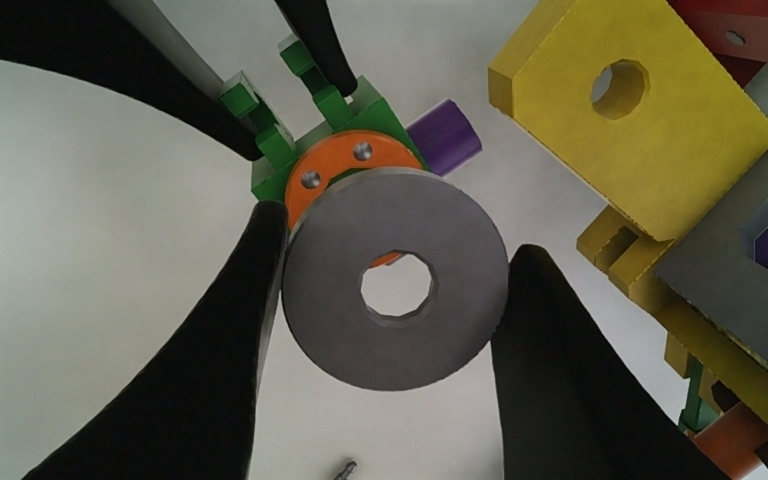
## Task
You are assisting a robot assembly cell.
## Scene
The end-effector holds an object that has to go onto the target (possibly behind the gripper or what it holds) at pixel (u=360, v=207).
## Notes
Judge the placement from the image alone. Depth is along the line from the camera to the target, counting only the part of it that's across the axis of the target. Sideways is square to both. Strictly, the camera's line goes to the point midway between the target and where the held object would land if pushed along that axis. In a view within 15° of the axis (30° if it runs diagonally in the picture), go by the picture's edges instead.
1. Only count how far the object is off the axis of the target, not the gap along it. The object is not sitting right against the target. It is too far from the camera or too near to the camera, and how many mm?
Too far from the camera, by 2.1 mm.
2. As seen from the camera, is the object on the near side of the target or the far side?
far
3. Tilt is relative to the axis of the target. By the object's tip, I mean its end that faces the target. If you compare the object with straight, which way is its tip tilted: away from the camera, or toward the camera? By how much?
Away from the camera, 10 degrees
